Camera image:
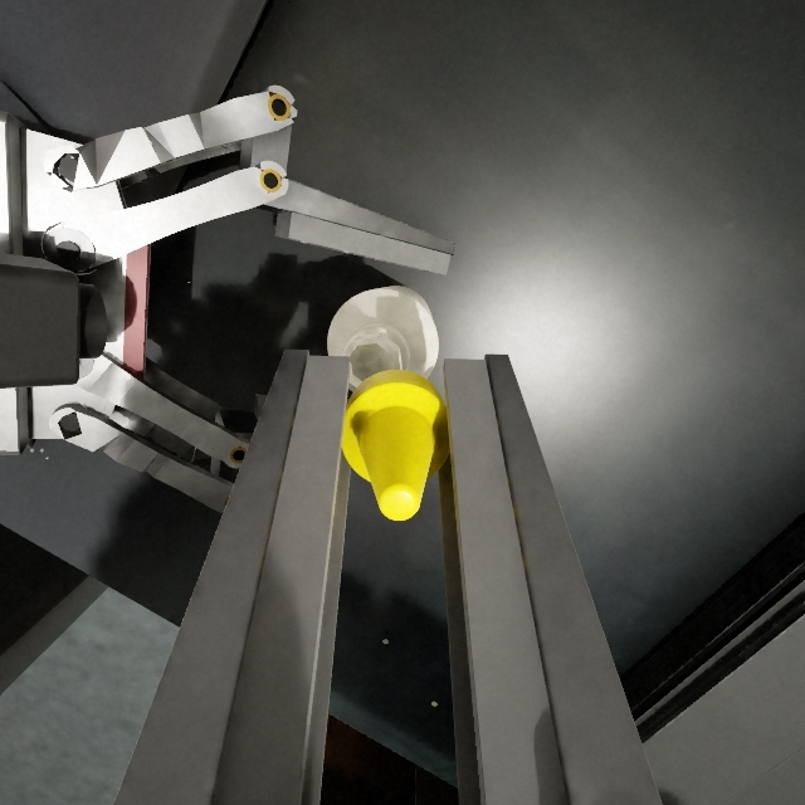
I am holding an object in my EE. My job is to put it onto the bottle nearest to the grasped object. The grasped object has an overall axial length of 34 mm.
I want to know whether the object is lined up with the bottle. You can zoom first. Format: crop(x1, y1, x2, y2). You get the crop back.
crop(290, 250, 580, 540)
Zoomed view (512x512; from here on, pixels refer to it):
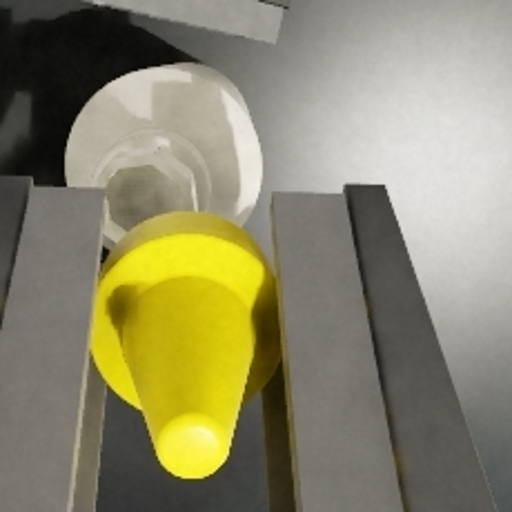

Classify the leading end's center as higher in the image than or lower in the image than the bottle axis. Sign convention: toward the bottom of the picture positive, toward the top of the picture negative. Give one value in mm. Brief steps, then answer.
Leading end at (186, 295), bottle at (140, 209)
Gap along the axis ≈ 19.1 mm
Pushed straight on, it lands at (193, 252)
Its miss has a component of 43.0 px toward the bottom of the picture
Scale that way ≈ 7.16 px/mm
Offset = 43.0 / 7.16 = 6.0 mm
Answer: 6.0

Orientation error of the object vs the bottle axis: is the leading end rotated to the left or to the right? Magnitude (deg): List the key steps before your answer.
Leading end at (186, 295)
30 mm back along its center line: (191, 423)
If it were straight, that would be at (166, 418)
The difference has a component of 24.9 px to the right
At about 13.21 px/mm, that's 24.9 / 13.21 = 1.9 mm
Its back end leans asin(1.9 / 30) = 4° that way, so its leading end points to the left
Answer: 4 degrees left

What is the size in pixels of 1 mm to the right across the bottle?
7.4

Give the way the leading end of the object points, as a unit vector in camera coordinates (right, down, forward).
[-0.03, -0.29, 0.96]

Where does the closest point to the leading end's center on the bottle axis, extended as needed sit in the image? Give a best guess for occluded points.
(121, 243)
